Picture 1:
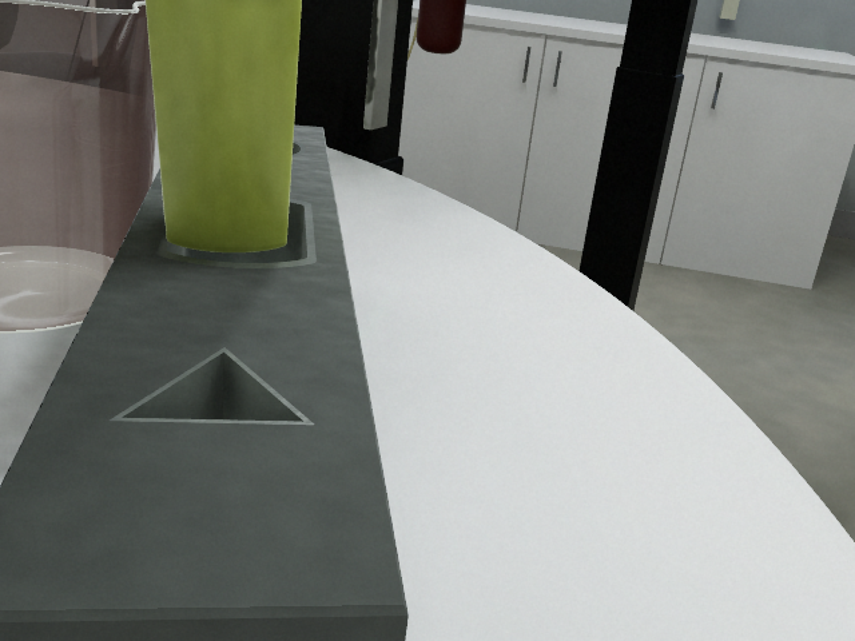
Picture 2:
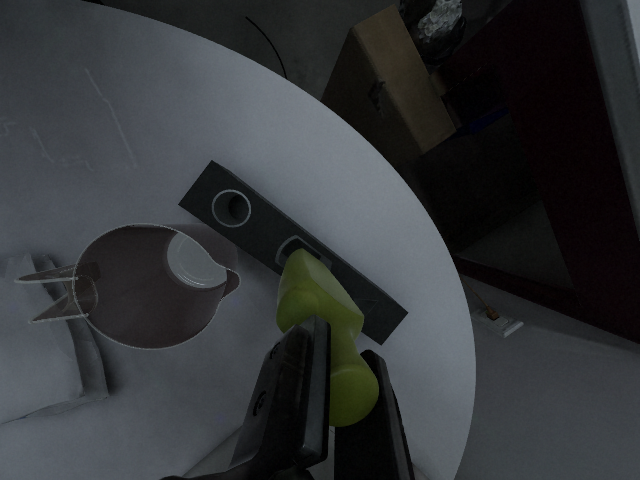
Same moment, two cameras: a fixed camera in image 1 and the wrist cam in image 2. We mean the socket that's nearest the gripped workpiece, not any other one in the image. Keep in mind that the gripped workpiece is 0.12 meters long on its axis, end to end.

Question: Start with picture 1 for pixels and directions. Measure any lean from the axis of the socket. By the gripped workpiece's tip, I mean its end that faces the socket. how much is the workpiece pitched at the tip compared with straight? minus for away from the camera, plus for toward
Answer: -2°

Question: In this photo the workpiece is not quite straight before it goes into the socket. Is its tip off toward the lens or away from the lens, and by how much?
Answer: Away from the lens, 2°

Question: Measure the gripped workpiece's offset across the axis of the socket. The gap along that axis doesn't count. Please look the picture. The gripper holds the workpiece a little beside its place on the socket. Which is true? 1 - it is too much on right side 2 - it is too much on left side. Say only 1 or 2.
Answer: 2

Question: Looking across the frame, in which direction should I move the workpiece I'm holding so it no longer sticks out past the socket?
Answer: To the right.

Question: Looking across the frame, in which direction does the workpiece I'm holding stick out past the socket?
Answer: To the left.

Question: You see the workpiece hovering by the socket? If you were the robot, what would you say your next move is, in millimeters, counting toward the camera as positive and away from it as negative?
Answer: -2.9 mm
